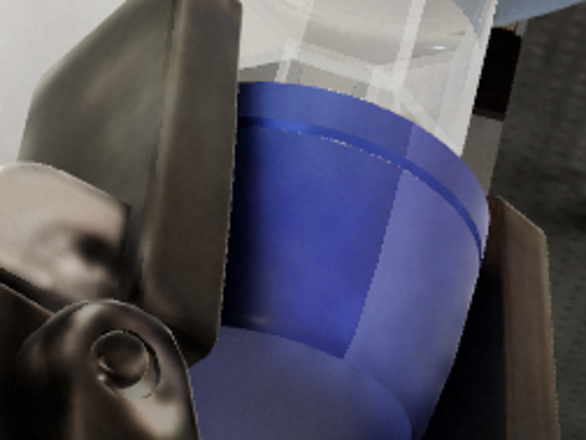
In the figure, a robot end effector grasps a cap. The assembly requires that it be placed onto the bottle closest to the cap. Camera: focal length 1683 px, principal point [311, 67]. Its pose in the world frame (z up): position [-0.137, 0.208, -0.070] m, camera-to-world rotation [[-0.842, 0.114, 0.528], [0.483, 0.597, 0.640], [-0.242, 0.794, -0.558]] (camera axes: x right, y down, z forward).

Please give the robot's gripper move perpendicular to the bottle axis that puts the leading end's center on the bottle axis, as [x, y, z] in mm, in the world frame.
[0.5, -0.4, 0.0]
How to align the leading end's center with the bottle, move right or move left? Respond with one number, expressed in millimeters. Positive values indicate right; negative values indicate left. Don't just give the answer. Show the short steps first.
Leading end at [311, 185], bottle at [317, 139]
Gap along the axis ≈ 4.8 mm
Pushed straight on, it lands at [323, 141]
Its miss has a component of 6.9 px right
Scale that way ≈ 11.25 px/mm
Offset = 6.9 / 11.25 = 0.6 mm
=> -0.6
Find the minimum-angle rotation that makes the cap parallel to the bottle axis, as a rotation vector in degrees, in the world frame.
[-1, 3, 0]
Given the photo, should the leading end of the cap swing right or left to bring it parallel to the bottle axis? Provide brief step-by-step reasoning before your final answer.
Leading end at [311, 185]
20 mm back along its center line: [260, 389]
If it were straight, that would be at [250, 392]
The difference has a component of 8.0 px right
At about 12.43 px/mm, that's 8.0 / 12.43 = 0.6 mm
Its back end leans asin(0.6 / 20) = 2° that way, so its leading end points left
=> Right
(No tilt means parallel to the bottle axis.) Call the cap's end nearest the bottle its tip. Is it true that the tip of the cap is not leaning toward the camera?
Yes
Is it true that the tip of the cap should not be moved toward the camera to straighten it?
No
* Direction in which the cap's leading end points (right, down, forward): [0.20, -0.77, 0.60]
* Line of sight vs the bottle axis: 58°
